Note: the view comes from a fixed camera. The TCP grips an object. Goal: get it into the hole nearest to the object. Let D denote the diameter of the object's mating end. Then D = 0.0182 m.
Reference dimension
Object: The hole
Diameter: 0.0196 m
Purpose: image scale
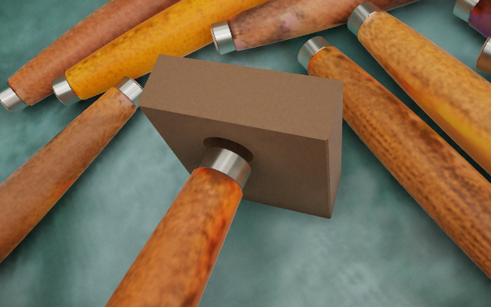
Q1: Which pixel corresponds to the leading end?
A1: [231, 158]

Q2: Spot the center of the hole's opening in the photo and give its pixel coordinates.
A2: [228, 150]

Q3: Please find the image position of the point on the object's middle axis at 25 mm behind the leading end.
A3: [200, 217]

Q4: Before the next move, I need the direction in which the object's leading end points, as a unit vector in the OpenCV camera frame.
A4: [0.41, -0.80, 0.43]

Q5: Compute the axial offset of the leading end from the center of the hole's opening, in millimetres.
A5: 2.8

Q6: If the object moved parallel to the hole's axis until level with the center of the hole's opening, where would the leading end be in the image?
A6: [233, 151]

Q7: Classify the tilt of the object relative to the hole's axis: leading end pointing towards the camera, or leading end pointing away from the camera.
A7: Away

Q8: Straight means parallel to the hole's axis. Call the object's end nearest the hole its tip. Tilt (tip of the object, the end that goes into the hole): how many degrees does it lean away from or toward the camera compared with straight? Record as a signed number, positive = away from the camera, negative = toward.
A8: 4°

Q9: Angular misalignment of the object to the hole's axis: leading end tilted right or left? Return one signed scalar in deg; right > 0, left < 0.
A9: 8

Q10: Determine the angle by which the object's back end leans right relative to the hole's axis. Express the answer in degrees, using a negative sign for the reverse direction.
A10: -8
